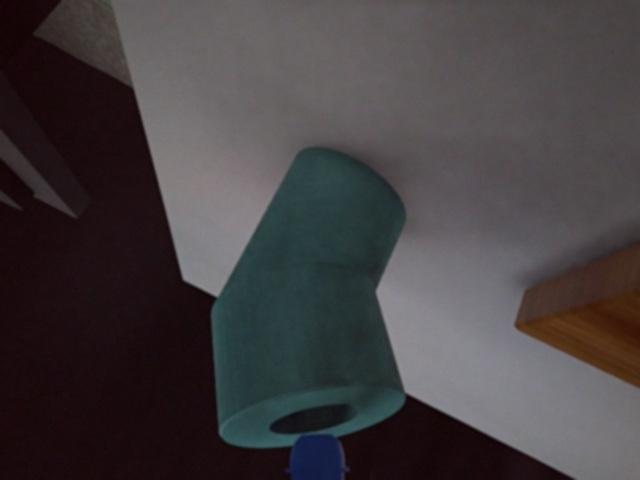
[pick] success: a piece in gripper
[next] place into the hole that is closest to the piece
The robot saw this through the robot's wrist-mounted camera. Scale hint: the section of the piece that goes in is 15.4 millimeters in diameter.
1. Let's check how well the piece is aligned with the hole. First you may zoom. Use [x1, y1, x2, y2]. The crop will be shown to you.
[210, 290, 400, 480]
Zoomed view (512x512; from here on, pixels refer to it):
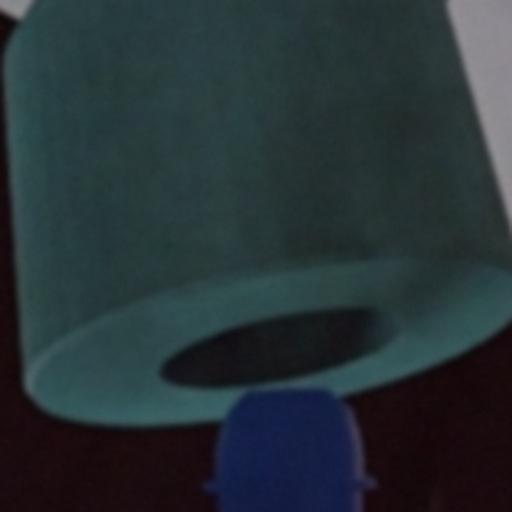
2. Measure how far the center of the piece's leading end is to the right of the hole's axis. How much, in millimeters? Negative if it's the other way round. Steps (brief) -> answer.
Leading end at [288, 390], hole at [283, 351]
Gap along the axis ≈ 3.0 mm
Pushed straight in, it lands at [281, 351]
Its miss has a component of 2.8 px to the left
Scale that way ≈ 12.74 px/mm
Offset = 2.8 / 12.74 = 0.2 mm
So: -0.2
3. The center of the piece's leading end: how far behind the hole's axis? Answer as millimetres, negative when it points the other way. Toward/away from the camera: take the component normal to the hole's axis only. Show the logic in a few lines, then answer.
Leading end at [288, 390], hole at [283, 351]
Gap along the axis ≈ 3.0 mm
Pushed straight in, it lands at [281, 351]
Its miss has a component of 0.5 px toward the viewer
Scale that way ≈ 3.33 px/mm
Offset = 0.5 / 3.33 = 0.2 mm
So: -0.2
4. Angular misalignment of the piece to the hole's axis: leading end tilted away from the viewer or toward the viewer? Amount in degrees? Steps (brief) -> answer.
If it were straight, the piece would be seen about 77° from end-on
It's seen about 87° from end-on
Its rear end leans 87 - 77 = 10° away from the viewer, so its leading end points toward the viewer
So: Toward, 10°
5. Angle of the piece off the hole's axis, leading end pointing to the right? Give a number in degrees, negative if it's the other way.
10
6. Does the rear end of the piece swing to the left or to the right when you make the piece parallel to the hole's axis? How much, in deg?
Right, 10°
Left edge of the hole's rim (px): [159, 376]
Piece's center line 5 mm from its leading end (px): [289, 461]
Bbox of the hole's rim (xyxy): [159, 307, 406, 389]
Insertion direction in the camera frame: [-0.19, -0.81, 0.56]
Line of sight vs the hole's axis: 76°
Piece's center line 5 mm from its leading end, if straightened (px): [300, 459]
